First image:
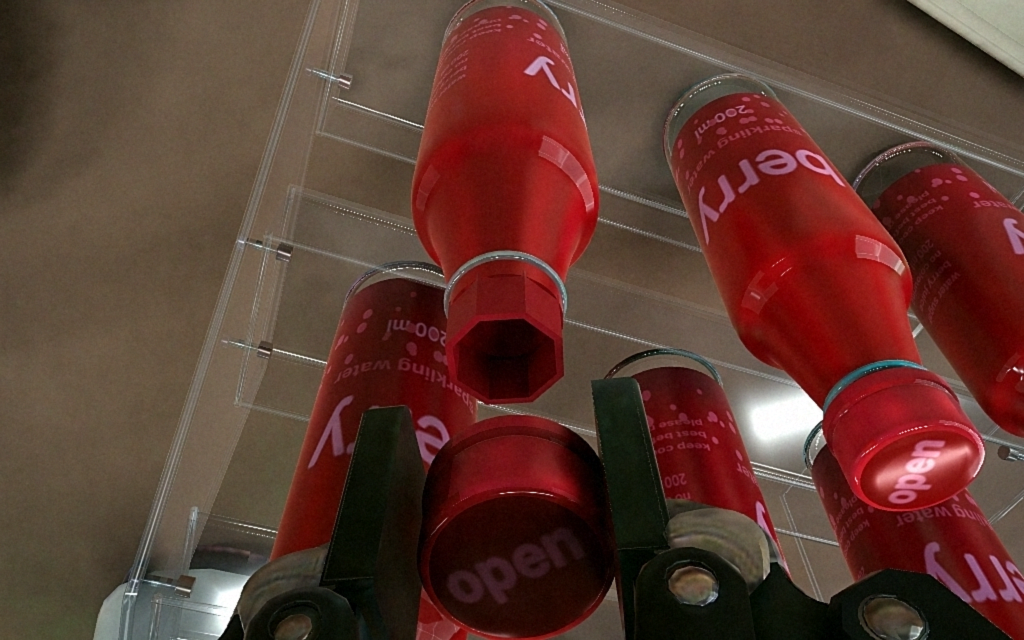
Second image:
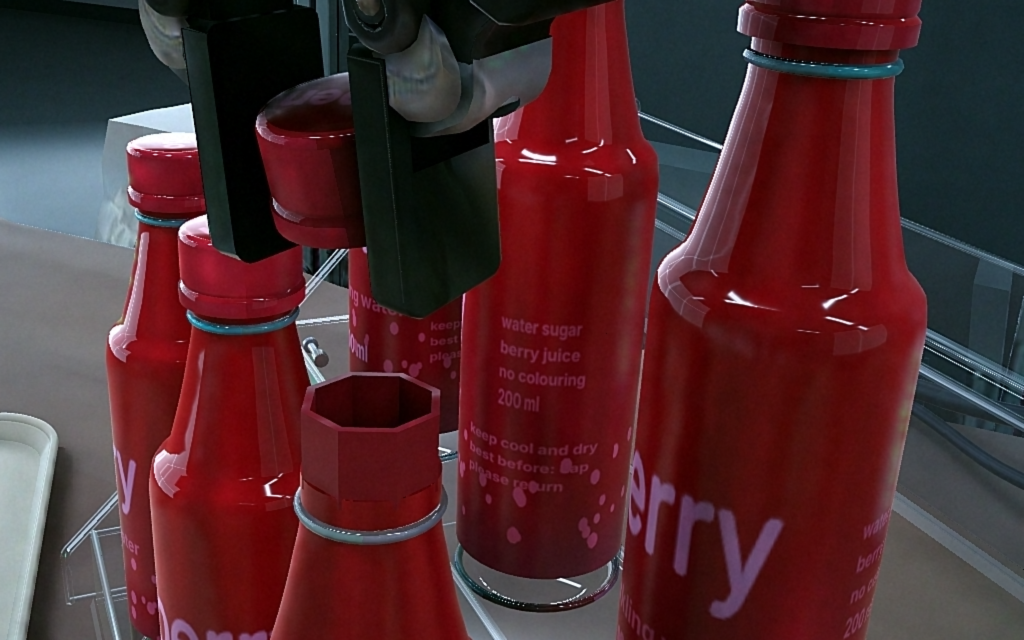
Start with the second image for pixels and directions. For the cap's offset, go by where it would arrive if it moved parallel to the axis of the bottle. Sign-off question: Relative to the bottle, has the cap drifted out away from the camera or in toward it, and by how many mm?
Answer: Out away from the camera, 1.6 mm

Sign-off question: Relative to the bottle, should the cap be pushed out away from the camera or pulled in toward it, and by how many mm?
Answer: In toward the camera, 1.6 mm

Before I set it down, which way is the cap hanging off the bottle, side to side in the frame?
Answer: Left

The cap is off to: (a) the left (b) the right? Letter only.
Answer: a

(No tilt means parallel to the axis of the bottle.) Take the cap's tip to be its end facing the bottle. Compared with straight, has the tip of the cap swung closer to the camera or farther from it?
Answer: farther

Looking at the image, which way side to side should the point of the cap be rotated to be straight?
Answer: Left

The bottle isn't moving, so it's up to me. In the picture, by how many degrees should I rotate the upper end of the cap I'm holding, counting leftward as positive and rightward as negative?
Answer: -11°
